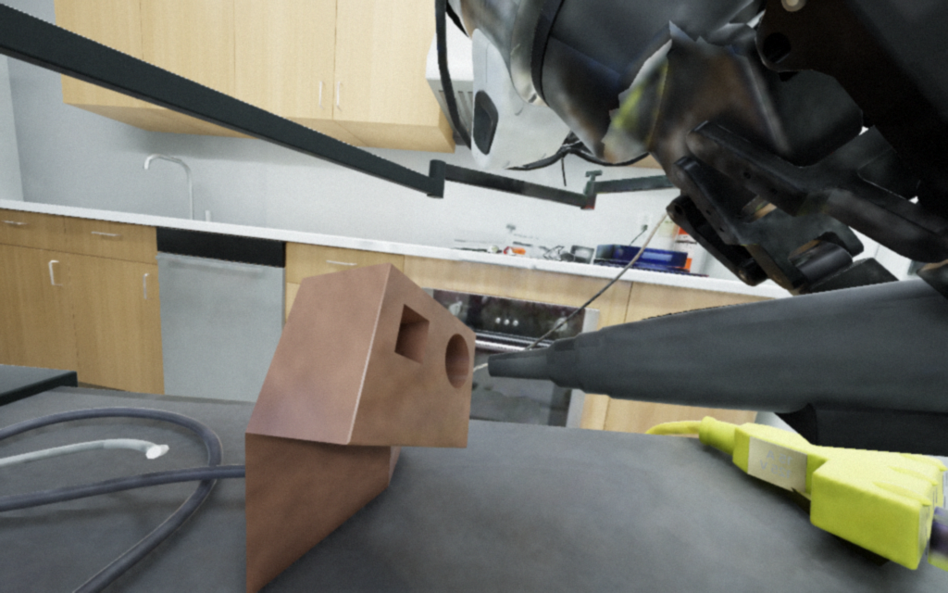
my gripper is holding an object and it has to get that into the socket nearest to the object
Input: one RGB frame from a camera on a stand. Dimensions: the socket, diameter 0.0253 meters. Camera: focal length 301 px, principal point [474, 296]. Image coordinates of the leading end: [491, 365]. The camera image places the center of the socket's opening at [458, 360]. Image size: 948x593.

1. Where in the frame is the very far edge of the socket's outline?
[469, 360]
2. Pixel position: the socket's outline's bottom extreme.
[458, 388]
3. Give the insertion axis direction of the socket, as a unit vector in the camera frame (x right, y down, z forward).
[-0.91, 0.10, 0.39]
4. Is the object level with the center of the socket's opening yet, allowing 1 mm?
No
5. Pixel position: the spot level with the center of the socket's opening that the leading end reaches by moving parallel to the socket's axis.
[460, 366]
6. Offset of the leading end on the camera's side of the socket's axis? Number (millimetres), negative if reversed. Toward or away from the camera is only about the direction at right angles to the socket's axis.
-2.2
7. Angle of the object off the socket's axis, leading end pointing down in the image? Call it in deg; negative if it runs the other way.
1
